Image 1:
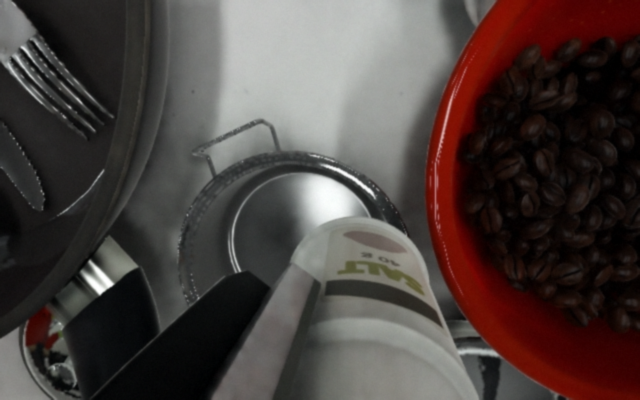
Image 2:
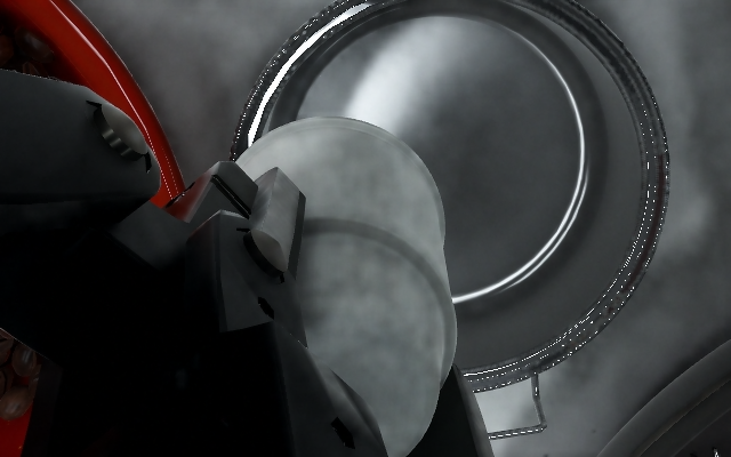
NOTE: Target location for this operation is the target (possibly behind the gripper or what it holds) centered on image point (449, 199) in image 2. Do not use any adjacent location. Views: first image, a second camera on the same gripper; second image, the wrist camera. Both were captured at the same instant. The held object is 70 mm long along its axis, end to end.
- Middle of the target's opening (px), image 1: (291, 272)
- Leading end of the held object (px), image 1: (355, 283)
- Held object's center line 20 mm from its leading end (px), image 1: (357, 317)
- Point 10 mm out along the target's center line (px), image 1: (286, 283)
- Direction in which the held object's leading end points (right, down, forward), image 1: [0.11, -0.17, 0.98]
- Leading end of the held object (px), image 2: (329, 228)
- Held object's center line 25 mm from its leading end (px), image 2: (329, 274)
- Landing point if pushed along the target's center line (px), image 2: (331, 200)
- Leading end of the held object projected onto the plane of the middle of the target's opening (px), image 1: (354, 259)
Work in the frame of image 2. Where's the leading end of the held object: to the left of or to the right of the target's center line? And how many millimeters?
26.1 mm left
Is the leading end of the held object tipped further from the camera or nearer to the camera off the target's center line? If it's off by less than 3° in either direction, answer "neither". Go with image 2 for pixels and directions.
neither
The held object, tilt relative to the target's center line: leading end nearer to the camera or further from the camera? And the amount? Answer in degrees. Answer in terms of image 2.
1° nearer
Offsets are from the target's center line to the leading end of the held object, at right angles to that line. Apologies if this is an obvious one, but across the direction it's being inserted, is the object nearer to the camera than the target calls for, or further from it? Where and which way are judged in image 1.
nearer
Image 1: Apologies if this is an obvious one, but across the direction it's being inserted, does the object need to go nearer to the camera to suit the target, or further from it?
further
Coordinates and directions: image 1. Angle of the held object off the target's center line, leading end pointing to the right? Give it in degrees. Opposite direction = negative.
1
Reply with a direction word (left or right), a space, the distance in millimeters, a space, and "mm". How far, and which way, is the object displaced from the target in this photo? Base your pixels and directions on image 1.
right 24.0 mm
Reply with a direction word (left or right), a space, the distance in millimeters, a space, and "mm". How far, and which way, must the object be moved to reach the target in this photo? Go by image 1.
left 24.0 mm
